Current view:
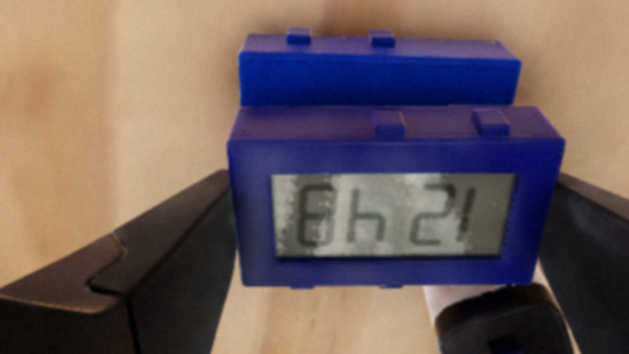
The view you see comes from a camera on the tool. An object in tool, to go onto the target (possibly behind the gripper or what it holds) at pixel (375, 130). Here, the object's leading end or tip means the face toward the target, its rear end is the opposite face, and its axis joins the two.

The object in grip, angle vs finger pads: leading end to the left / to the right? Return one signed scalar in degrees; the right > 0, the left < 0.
-0.6
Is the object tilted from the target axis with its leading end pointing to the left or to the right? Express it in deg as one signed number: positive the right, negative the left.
0.4
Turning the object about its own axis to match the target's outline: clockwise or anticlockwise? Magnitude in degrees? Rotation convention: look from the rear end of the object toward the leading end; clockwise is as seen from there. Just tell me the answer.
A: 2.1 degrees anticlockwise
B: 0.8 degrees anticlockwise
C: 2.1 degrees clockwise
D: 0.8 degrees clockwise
C
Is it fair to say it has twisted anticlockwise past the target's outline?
Yes
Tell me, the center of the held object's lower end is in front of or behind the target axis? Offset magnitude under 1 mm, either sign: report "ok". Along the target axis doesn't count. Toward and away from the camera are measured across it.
Behind
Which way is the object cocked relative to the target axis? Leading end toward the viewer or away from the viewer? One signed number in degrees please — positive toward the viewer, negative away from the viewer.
0.6
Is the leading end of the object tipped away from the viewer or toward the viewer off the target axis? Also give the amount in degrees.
0.6 degrees toward
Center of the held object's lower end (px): [383, 177]
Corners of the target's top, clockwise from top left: [235, 51], [526, 59], [495, 198], [242, 193]
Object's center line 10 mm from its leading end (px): [388, 205]
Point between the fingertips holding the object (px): [384, 200]
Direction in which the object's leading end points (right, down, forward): [-0.01, -0.48, 0.88]
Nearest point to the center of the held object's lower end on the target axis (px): [379, 149]
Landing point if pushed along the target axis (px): [379, 157]
